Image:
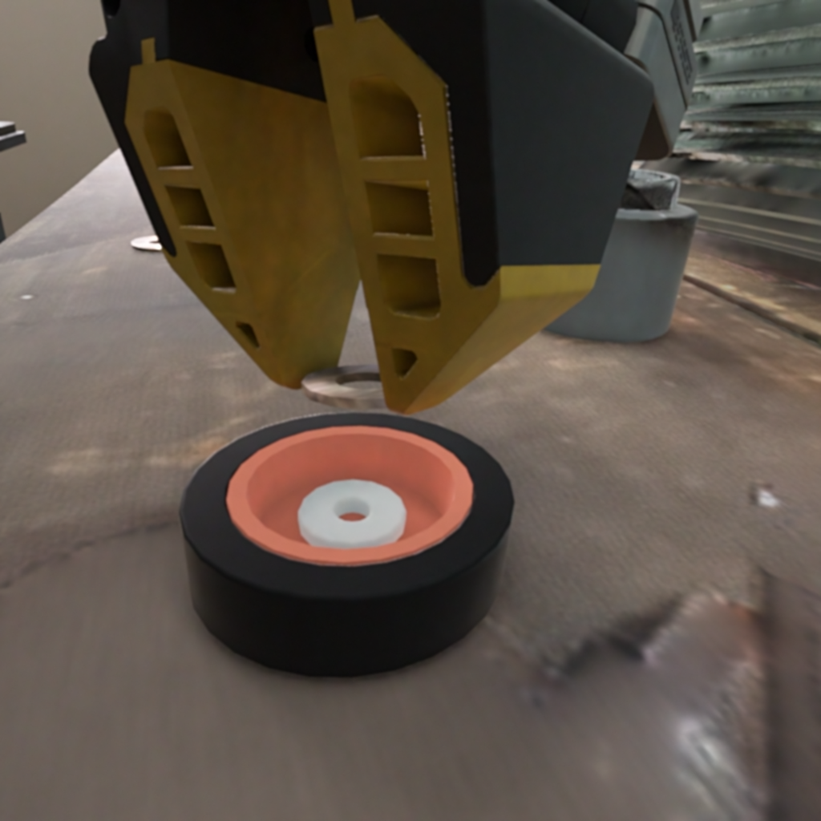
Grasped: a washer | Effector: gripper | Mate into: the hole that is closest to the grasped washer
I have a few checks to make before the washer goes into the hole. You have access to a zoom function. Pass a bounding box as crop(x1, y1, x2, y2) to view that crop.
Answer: crop(160, 270, 610, 720)
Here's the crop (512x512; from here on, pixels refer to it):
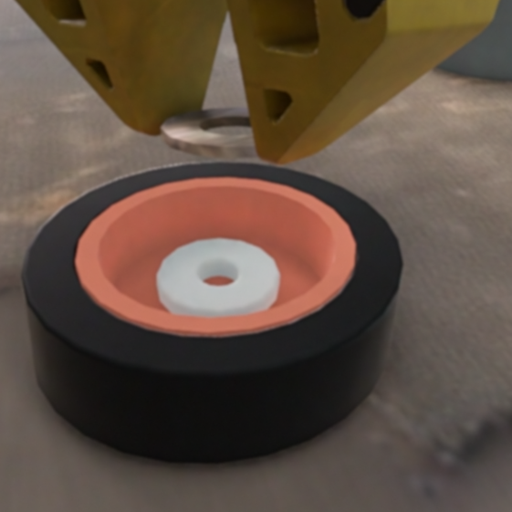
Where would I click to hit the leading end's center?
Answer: (235, 136)
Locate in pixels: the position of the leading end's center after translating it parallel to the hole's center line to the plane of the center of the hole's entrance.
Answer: (232, 234)
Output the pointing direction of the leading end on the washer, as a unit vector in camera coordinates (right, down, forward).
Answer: [-0.02, 0.95, 0.31]
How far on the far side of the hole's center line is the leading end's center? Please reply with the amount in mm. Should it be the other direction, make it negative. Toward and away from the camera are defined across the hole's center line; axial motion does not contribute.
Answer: 2.5
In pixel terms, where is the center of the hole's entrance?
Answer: (219, 241)
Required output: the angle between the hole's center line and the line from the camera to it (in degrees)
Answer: 56
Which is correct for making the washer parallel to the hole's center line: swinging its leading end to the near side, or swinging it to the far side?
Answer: far side
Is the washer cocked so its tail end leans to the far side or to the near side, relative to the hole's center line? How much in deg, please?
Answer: 10° to the far side
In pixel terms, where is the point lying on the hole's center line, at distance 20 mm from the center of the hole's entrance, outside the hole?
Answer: (221, 148)
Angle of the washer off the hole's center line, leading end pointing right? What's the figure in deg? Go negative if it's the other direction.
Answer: 2
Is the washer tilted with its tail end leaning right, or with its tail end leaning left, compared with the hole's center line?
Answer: left
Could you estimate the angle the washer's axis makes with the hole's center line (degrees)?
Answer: 10
